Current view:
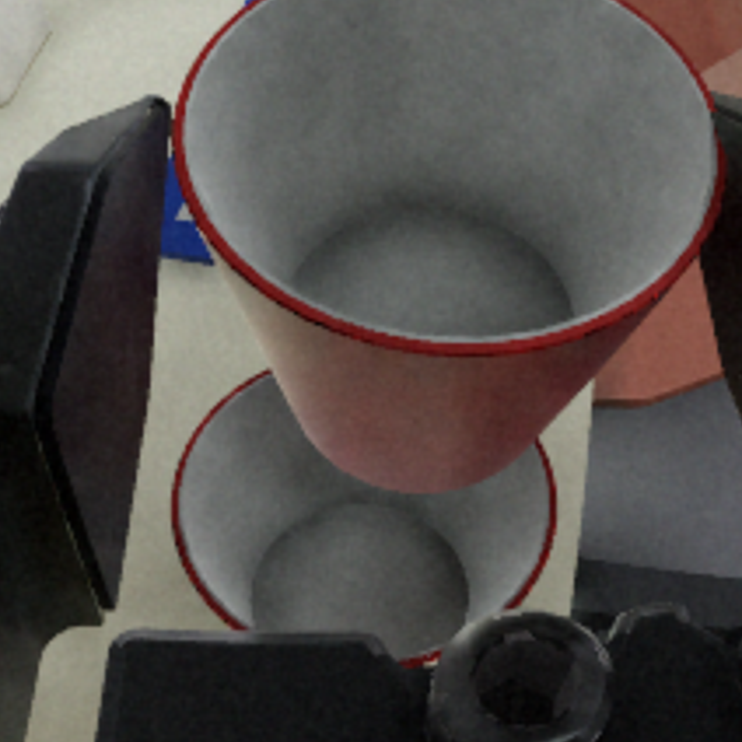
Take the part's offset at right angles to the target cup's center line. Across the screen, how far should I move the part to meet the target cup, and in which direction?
6.4 mm to the left

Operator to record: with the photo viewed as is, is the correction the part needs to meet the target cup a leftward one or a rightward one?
Leftward

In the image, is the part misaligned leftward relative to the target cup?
No

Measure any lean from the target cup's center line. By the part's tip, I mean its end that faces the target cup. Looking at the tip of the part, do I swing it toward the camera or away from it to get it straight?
Toward

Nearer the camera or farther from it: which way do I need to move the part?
Nearer the camera.

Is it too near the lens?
No

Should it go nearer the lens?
Yes
